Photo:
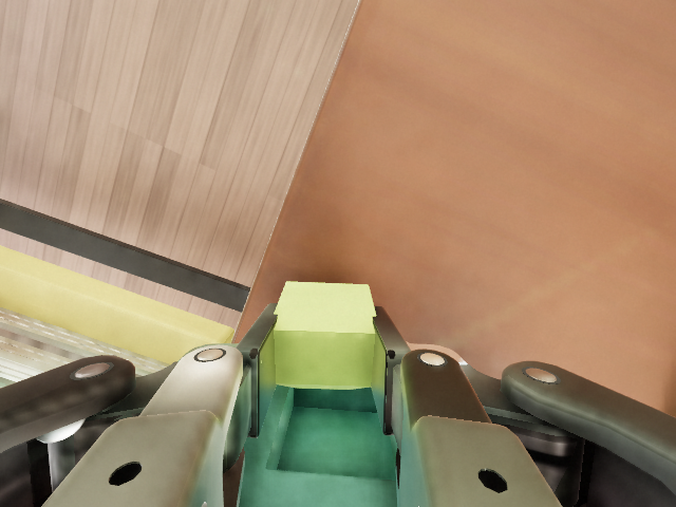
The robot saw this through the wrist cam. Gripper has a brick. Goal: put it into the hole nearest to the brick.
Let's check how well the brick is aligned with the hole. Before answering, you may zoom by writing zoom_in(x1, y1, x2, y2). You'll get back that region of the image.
zoom_in(150, 187, 470, 507)
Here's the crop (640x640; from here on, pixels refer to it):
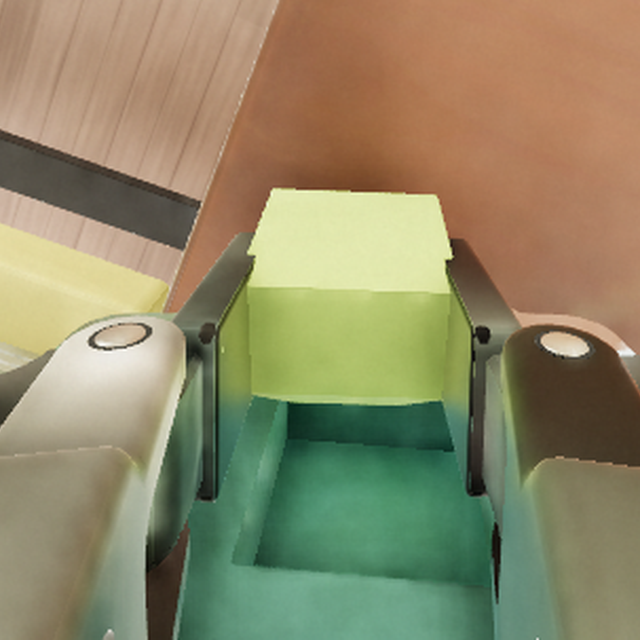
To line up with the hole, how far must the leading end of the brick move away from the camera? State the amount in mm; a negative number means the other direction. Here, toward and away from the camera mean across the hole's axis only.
-18
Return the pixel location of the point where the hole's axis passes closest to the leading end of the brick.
(381, 423)
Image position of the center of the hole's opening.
(379, 459)
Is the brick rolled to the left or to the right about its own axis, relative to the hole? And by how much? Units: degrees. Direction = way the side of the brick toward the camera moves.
Right, 3°
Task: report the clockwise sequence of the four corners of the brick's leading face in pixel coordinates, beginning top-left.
(283, 299), (418, 303), (432, 411), (257, 406)
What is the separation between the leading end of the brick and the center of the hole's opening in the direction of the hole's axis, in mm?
6 mm
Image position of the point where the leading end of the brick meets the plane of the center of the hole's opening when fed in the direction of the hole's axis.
(347, 379)
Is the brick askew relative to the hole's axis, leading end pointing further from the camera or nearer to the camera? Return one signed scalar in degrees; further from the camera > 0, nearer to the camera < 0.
5
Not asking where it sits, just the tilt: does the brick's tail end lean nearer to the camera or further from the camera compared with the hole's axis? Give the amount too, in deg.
Nearer, 5°
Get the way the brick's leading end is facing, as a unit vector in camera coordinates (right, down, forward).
[-0.05, 0.94, 0.33]
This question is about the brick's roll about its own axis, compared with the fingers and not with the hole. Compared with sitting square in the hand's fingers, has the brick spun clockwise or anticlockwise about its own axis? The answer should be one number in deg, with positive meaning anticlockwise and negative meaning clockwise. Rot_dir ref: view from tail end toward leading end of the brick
0
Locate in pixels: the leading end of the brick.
(348, 348)
